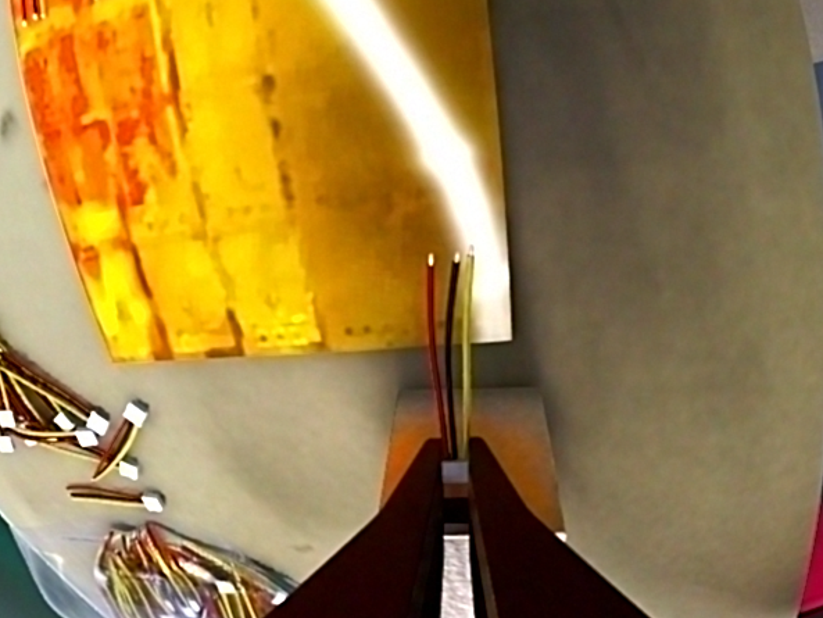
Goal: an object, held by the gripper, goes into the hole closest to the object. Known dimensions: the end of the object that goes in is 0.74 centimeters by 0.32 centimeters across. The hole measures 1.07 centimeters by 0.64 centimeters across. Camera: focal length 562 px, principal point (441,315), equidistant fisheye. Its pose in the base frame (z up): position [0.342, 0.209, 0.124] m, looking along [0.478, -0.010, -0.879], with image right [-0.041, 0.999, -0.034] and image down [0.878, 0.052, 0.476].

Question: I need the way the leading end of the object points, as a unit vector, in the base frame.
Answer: [1.00, 0.08, -0.02]
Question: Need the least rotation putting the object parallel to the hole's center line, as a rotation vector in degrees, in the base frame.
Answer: [0, -1, 0]
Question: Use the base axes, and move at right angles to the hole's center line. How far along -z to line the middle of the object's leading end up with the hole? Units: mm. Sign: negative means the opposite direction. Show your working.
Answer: Move right ≈ 0.4 mm, along [-0.09, 1.00, -0.04]
Move to the far side ≈ -4.0 mm, along [0.00, -0.04, -1.00]
z: 0.4 × -0.04 + -4.0 × -1.0 = 4.0 mm
Answer: -4.0
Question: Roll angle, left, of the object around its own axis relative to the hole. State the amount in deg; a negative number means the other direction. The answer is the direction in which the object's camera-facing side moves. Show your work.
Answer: Across its leading end, its midline runs from (441,479) to (470,478)
Matched to the hole, that would run from (441,479) to (470,478)
So it's rolled about 0°
Answer: 0
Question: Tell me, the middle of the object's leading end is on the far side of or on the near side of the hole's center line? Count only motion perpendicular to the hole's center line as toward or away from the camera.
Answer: Far side
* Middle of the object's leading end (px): (455,479)
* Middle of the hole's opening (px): (459,510)
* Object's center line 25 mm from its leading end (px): (452,383)
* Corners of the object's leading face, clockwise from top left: (441,474), (470,474), (470,483), (440,483)
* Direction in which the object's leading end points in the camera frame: [0.04, 0.87, 0.49]
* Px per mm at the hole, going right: 4.8
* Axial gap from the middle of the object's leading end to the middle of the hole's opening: 5.4 mm
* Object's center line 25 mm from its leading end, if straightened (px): (451,382)
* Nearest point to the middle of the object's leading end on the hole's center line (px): (458,492)
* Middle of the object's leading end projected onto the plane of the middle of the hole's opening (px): (456,496)
